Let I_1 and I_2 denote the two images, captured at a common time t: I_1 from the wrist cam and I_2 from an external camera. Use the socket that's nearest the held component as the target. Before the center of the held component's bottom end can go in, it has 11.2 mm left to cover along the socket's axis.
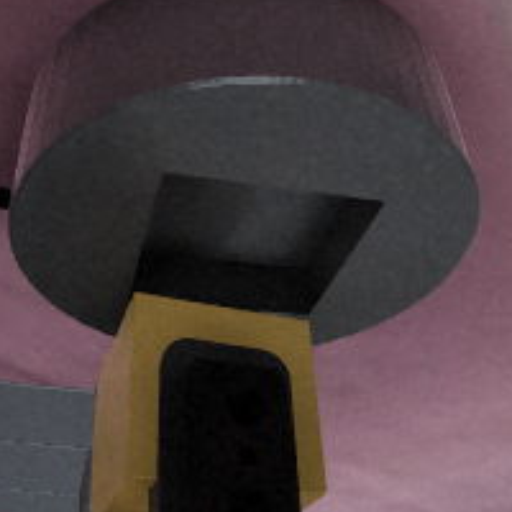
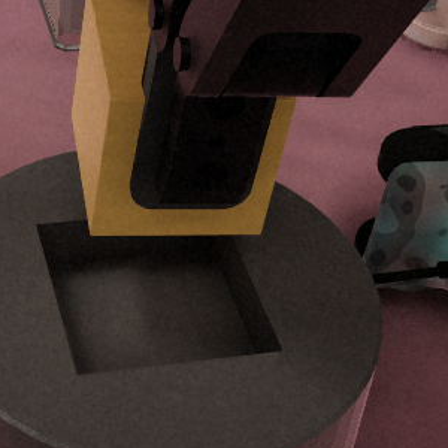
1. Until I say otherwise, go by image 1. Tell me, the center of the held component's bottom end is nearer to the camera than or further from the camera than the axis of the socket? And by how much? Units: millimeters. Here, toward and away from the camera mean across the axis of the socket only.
17.0 mm further

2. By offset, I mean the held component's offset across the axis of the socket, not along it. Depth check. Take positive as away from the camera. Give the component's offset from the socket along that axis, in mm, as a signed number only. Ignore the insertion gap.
+17.0

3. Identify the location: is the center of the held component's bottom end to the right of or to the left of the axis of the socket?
left

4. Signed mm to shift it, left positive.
-10.2 mm
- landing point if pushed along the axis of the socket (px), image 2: (156, 215)

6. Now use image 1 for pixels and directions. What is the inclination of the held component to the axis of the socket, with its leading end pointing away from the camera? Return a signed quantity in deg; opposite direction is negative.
4

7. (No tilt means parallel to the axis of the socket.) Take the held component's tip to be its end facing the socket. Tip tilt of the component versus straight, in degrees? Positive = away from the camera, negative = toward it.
+4°
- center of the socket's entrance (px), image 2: (153, 284)
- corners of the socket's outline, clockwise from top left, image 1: (162, 172), (385, 201), (308, 315), (128, 299)
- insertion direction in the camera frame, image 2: [-0.04, 0.80, 0.60]
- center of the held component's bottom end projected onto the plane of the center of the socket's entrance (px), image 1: (194, 303)
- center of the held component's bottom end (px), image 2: (162, 172)
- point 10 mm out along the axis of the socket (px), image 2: (158, 245)
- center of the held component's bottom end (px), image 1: (195, 353)
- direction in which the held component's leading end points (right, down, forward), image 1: [-0.05, -0.77, 0.64]
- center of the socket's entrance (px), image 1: (246, 254)

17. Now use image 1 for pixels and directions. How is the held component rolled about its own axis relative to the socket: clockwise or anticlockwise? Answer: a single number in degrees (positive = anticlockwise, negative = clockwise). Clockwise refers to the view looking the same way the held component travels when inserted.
-6

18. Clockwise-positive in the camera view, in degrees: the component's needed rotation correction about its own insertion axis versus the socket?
-6°
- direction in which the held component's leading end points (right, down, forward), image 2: [-0.08, 0.75, 0.65]
